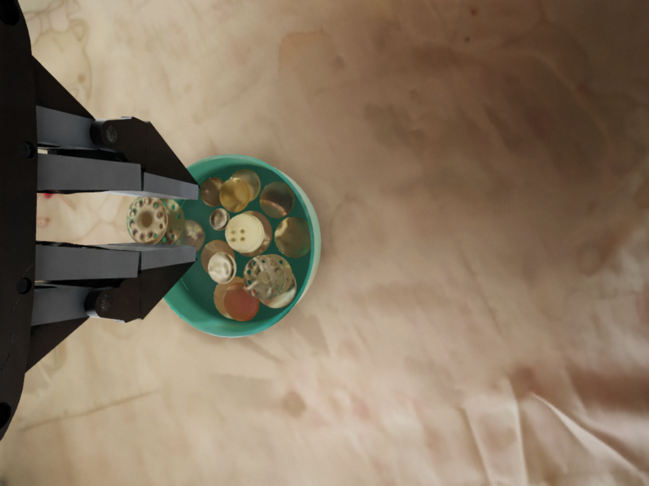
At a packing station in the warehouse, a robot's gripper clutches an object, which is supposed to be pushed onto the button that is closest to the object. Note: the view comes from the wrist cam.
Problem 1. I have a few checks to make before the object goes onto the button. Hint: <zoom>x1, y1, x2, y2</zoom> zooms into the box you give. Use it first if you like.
<zoom>120, 170, 270, 320</zoom>
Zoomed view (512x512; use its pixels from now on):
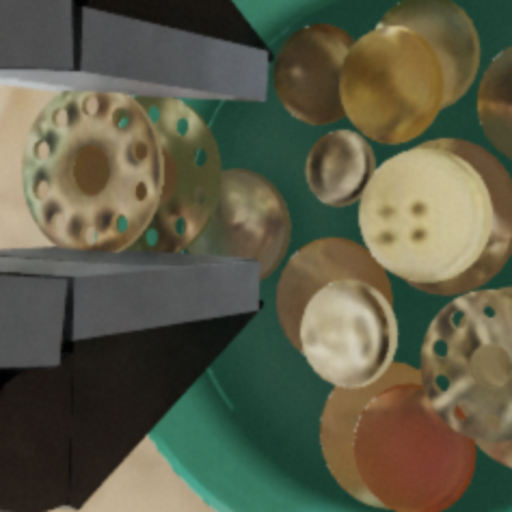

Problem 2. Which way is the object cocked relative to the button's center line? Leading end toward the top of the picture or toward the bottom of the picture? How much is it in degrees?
0°

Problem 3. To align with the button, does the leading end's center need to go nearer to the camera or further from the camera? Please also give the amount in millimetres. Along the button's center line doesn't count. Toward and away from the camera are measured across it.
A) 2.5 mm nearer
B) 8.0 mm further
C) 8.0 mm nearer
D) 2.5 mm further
B

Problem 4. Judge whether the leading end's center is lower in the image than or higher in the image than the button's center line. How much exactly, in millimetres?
7.1 mm higher

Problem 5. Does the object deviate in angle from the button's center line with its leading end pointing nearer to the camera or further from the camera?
Nearer

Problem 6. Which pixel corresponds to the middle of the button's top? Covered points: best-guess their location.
(232, 228)

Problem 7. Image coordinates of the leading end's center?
(155, 176)

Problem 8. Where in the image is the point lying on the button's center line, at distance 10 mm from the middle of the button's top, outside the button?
(192, 229)

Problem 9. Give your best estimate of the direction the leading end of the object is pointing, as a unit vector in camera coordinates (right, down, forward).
[0.30, -0.02, 0.96]

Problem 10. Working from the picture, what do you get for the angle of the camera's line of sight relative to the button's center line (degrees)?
32

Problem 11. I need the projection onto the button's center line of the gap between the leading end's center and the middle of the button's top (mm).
30.0

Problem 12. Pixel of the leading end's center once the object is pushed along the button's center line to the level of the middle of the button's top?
(280, 181)
